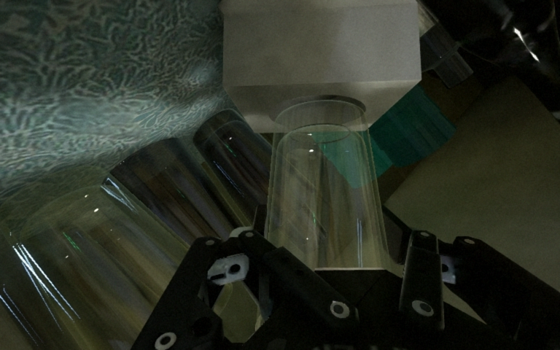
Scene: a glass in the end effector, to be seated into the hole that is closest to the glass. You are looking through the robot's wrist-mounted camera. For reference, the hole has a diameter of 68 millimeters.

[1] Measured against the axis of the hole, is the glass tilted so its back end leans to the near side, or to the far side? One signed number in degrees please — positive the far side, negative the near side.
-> -4
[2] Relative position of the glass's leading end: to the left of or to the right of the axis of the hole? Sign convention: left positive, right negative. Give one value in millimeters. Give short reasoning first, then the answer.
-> Leading end at [318, 118], hole at [315, 114]
Gap along the axis ≈ 2.5 mm
Pushed straight in, it lands at [318, 114]
Its miss has a component of 3.1 px right
Scale that way ≈ 1.41 px/mm
Offset = 3.1 / 1.41 = 2.2 mm
Final answer: -2.2
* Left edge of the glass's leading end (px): [277, 121]
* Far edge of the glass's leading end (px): [318, 132]
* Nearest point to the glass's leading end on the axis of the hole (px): [315, 118]
